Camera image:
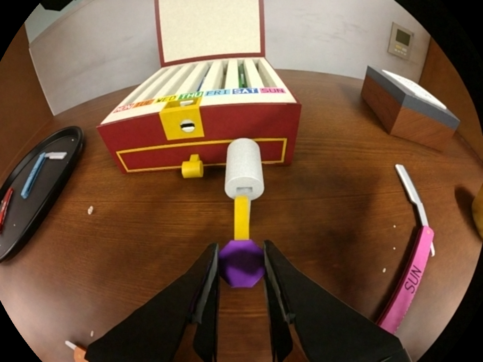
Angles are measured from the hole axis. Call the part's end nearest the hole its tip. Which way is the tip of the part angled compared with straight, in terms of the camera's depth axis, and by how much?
Toward the camera, 13°
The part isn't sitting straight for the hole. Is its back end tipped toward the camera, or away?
Away
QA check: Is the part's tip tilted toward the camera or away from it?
The tip is tilted 13° toward the camera.
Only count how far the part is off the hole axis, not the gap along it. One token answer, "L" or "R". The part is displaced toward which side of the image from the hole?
L
